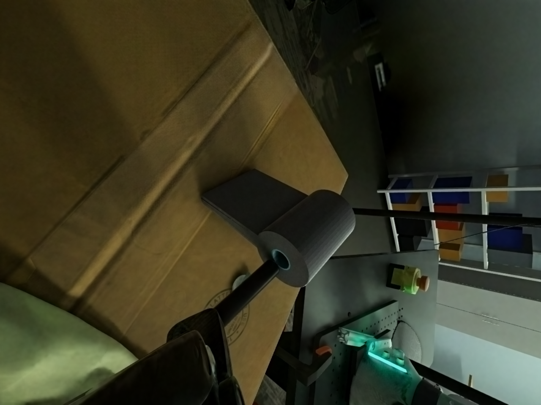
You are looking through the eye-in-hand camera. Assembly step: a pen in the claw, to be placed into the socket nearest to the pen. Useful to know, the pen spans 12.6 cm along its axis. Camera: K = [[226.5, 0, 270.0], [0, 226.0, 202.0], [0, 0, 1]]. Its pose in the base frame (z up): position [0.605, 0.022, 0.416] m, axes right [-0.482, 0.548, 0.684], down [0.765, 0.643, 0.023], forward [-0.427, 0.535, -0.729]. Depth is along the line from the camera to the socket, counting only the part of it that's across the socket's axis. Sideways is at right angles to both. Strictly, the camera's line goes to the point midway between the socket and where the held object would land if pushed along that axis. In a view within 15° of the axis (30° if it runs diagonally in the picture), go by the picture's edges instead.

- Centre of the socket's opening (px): (280, 259)
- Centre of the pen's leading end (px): (274, 265)
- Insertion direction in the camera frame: [0.66, -0.44, 0.61]
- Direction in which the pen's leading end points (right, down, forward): [0.64, -0.42, 0.64]
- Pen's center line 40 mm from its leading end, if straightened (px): (222, 314)
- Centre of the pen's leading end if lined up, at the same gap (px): (279, 260)
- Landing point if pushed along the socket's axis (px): (275, 264)

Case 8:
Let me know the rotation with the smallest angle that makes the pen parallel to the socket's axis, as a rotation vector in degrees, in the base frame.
[1, 2, 1]

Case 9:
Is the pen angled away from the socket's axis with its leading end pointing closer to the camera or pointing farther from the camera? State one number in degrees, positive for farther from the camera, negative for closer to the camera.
+3

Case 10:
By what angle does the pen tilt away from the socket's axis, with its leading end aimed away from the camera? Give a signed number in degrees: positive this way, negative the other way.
+3

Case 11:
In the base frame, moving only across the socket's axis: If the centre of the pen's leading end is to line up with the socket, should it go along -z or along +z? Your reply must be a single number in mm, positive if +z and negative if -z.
+6.7

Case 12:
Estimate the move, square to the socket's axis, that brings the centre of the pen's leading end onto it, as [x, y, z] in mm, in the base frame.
[-2.1, -4.9, 6.7]

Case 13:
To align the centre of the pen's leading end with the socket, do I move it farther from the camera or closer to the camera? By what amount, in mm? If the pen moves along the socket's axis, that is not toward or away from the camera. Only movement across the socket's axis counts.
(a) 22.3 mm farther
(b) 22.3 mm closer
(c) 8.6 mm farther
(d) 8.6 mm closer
d

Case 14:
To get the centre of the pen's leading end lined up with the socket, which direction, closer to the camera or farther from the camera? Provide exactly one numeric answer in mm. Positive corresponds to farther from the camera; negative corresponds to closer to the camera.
-8.6
